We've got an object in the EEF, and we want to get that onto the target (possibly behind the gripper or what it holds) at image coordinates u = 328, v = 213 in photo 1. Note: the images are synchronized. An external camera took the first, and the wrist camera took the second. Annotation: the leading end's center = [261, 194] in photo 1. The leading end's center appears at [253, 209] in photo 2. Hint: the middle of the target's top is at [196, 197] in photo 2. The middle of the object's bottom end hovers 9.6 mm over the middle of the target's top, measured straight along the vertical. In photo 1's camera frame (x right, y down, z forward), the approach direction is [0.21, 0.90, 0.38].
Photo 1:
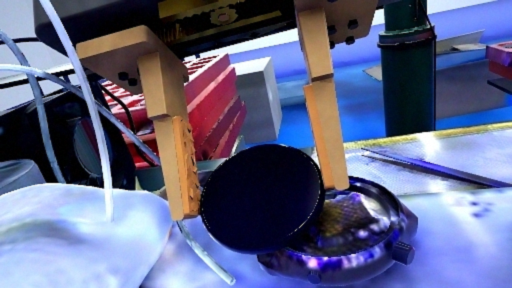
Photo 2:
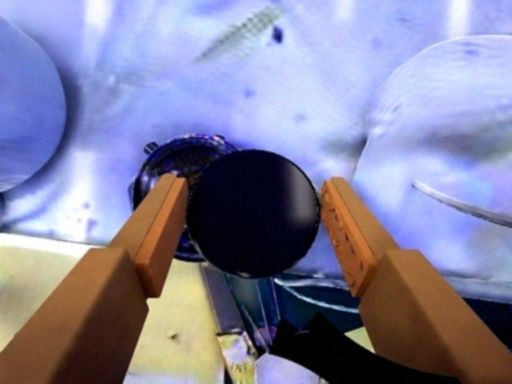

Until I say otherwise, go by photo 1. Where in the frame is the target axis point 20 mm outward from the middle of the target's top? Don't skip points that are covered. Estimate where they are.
[320, 162]
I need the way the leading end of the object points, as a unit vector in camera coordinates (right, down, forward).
[0.26, 0.69, 0.68]
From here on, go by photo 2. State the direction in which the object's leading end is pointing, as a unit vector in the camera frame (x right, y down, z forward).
[-0.05, 0.38, 0.92]
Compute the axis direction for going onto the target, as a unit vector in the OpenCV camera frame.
[0.00, 0.02, 1.00]
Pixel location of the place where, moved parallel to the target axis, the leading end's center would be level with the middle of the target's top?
[253, 207]
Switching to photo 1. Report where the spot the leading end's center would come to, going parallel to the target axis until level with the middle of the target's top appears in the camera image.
[266, 216]
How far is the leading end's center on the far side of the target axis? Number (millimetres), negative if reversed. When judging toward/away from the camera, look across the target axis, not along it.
4.8
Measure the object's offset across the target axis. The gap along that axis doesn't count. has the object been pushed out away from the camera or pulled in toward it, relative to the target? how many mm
pushed out away from the camera, 4.8 mm
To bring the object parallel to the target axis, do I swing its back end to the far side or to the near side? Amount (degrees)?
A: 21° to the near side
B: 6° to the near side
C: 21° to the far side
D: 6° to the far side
C
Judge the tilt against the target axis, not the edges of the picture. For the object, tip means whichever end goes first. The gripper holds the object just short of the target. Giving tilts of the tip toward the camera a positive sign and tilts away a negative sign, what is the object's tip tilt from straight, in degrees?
-21°
